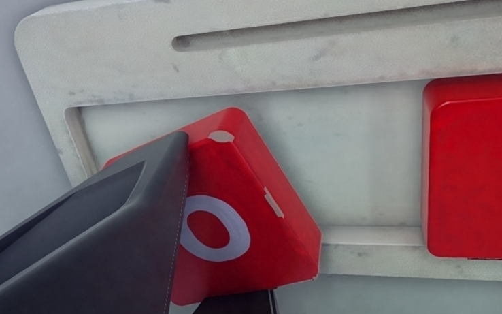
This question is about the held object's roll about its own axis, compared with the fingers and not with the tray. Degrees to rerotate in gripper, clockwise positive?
+6°
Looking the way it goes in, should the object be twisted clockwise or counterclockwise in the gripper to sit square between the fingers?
It should be twisted clockwise in the gripper.
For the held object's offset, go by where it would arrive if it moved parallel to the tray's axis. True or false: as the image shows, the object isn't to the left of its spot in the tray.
False
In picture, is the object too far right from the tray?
No
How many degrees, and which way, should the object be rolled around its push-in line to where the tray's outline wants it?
21° clockwise.
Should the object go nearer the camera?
Yes
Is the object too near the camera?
No
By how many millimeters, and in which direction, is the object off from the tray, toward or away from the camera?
3.5 mm away from the camera
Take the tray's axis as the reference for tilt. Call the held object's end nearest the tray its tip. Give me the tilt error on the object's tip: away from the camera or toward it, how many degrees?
Toward the camera, 2°
